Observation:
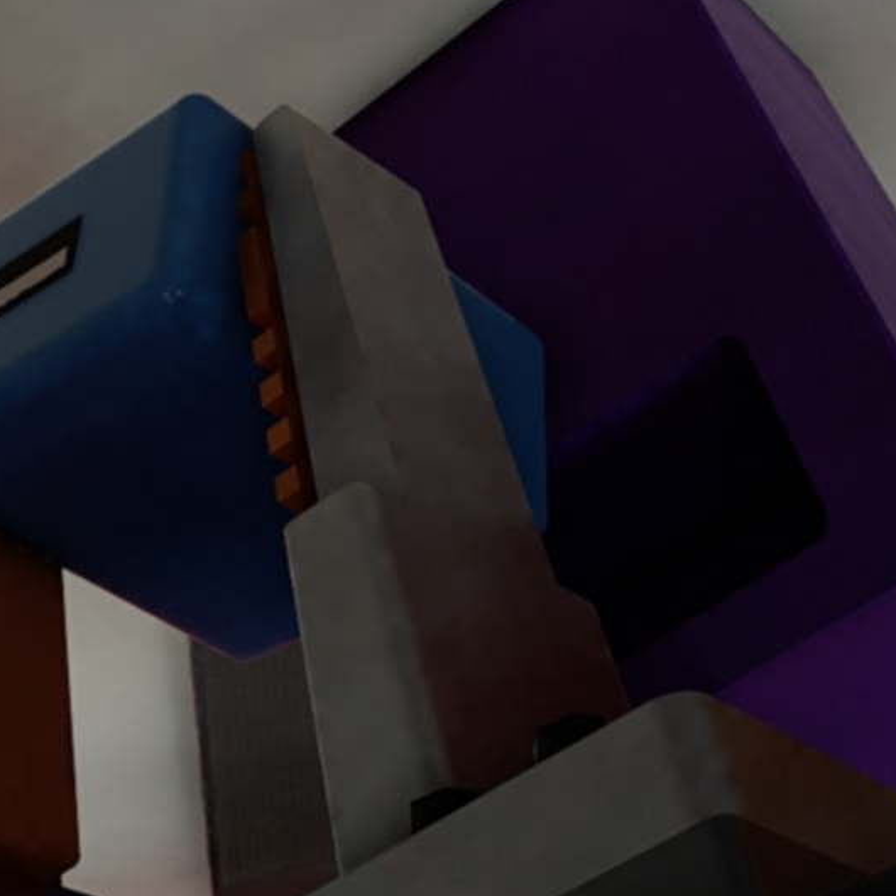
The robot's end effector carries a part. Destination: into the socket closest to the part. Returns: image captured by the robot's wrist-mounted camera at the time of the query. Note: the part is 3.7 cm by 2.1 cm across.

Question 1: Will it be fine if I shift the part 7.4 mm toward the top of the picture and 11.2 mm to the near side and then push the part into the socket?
No. Tilt the part's tail end 8° to the near side, pivoting on its leading end. Twist it 14° counterclockwise, as seen from its tail end. Then make that move, and push it straight in.

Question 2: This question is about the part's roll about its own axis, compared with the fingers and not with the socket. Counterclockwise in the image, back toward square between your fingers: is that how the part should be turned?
Yes

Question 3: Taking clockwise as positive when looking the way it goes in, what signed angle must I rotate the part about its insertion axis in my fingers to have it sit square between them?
-11°
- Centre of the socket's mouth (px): (603, 538)
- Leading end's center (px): (401, 512)
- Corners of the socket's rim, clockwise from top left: (408, 544), (734, 326), (835, 530), (469, 754)
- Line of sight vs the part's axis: 52°
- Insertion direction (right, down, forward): [0.64, 0.46, 0.61]
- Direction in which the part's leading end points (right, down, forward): [0.71, 0.51, 0.49]
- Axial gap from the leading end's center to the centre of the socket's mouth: 12.4 mm
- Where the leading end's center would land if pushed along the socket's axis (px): (481, 558)
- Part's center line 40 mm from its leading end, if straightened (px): (88, 331)
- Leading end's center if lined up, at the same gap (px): (525, 488)
